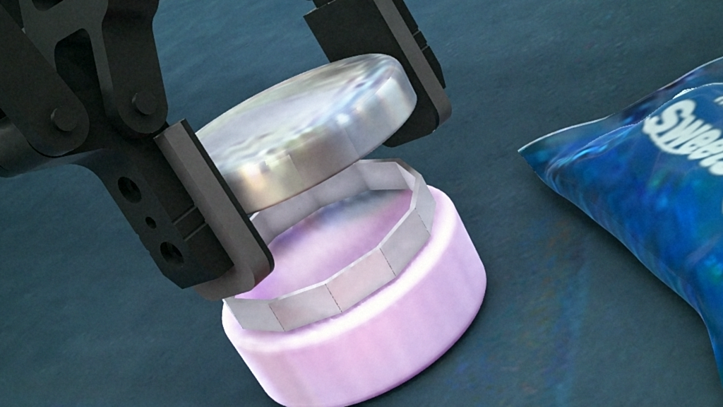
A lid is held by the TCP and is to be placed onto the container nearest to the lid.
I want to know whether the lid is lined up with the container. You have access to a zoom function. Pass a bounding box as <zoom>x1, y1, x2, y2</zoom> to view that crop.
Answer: <zoom>130, 0, 530, 400</zoom>
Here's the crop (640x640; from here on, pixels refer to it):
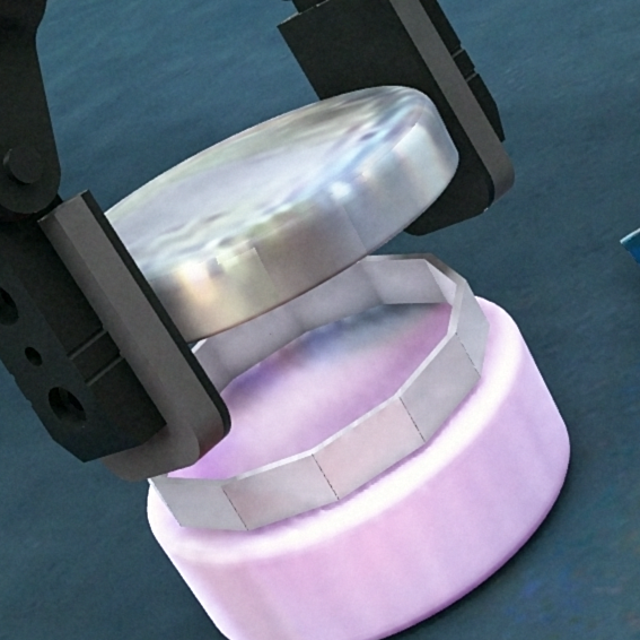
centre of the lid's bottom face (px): [265, 250]
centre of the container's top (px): [296, 364]
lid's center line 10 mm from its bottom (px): [232, 188]
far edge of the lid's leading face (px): [238, 208]
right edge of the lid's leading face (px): [455, 150]
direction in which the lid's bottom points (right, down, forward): [0.44, 0.85, 0.29]
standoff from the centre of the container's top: 17.8 mm
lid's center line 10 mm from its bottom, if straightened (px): [231, 192]
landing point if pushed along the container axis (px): [322, 350]
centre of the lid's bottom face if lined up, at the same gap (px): [238, 265]

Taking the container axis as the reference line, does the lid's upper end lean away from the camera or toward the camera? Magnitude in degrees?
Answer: away, 8 degrees

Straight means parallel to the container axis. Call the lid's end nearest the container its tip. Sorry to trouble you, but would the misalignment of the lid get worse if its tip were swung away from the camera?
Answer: No

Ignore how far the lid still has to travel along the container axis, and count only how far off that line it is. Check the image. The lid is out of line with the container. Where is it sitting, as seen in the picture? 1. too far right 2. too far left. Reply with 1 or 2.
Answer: 1

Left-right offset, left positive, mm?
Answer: -4.2 mm

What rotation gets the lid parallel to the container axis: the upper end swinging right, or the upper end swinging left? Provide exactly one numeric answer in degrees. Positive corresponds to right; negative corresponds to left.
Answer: -2

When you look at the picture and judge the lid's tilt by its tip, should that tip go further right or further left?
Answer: The tip should go further right.
